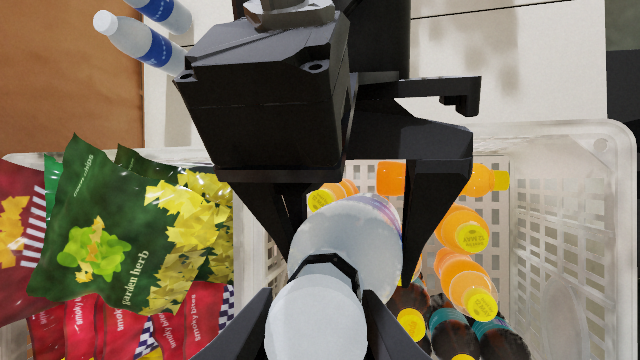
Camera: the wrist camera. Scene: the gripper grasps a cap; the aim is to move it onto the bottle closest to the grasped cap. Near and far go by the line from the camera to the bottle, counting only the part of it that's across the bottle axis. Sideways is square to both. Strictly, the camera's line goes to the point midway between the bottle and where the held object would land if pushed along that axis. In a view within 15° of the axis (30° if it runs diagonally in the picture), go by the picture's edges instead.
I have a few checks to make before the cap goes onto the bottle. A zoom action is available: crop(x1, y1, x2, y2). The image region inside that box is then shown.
crop(230, 190, 400, 360)
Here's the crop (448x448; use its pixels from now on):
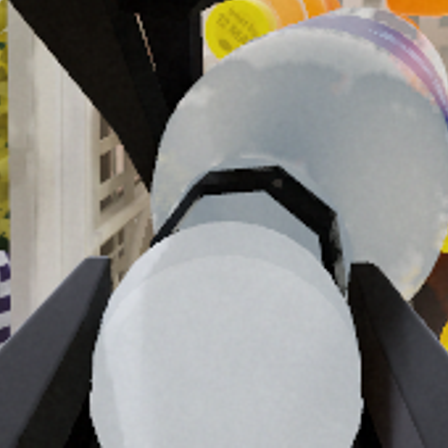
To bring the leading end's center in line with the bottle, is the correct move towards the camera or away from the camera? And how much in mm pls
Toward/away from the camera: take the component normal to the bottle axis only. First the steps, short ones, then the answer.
Leading end at (227, 343), bottle at (242, 275)
Gap along the axis ≈ 4.4 mm
Pushed straight on, it lands at (236, 328)
Its miss has a component of 47.9 px away from the camera
Scale that way ≈ 7.69 px/mm
Offset = 47.9 / 7.69 = 6.2 mm
Answer: 6.2 mm towards
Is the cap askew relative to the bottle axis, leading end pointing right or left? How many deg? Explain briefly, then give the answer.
Leading end at (227, 343)
10 mm back along its center line: (226, 386)
If it were straight, that would be at (206, 381)
The difference has a component of 19.3 px right
At about 9.49 px/mm, that's 19.3 / 9.49 = 2.0 mm
Its back end leans asin(2.0 / 10) = 12° that way, so its leading end points left
Answer: 12 degrees left
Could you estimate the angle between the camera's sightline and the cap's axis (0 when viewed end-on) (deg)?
25
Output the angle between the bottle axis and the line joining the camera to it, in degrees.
23
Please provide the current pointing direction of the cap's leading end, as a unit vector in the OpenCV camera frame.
[0.01, -0.04, 1.00]
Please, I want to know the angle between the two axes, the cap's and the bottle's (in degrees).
12
